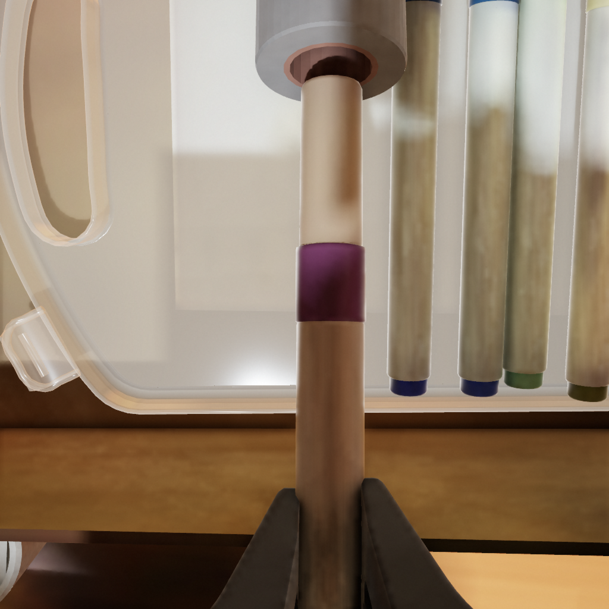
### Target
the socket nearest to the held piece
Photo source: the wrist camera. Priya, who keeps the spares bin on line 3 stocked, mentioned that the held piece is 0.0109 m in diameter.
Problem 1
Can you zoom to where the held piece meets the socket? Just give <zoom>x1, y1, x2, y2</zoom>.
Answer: <zoom>170, 30, 530, 390</zoom>
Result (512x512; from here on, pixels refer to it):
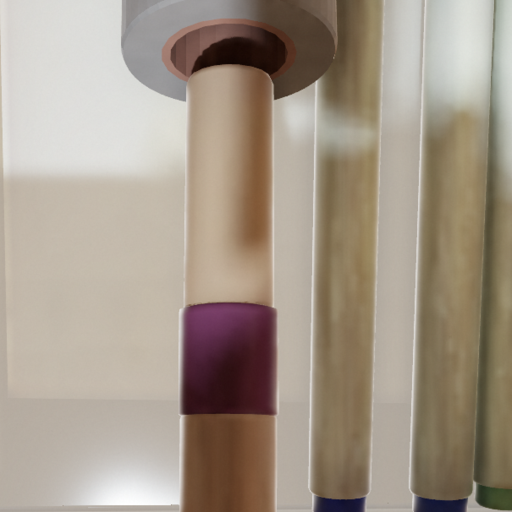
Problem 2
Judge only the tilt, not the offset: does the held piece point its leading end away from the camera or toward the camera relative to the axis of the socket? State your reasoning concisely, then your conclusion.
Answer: Leading end at (229, 78)
30 mm back along its center line: (228, 343)
If it were straight, that would be at (230, 337)
The difference has a component of 8.4 px away from the camera
At about 2.28 px/mm, that's 8.4 / 2.28 = 3.7 mm
Its tail end leans asin(3.7 / 30) = 7° that way, so its leading end points toward the camera
So: toward
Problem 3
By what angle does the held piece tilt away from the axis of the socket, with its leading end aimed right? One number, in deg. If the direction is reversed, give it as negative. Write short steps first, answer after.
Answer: Leading end at (229, 78)
30 mm back along its center line: (228, 343)
If it were straight, that would be at (230, 337)
The difference has a component of 2.2 px left
At about 9.26 px/mm, that's 2.2 / 9.26 = 0.2 mm
Its tail end leans asin(0.2 / 30) = 0° that way
So: 0
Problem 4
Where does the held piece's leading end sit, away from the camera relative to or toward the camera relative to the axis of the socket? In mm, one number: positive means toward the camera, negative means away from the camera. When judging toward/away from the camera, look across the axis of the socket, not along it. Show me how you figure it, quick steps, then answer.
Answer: Leading end at (229, 78), socket at (228, 56)
Gap along the axis ≈ 3.1 mm
Pushed straight in, it lands at (229, 52)
Its miss has a component of 3.4 px toward the camera
Scale that way ≈ 4.66 px/mm
Offset = 3.4 / 4.66 = 0.7 mm
So: 0.7
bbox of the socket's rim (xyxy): [170, 23, 287, 85]
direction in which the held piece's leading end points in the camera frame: [0.01, -1.00, 0.08]
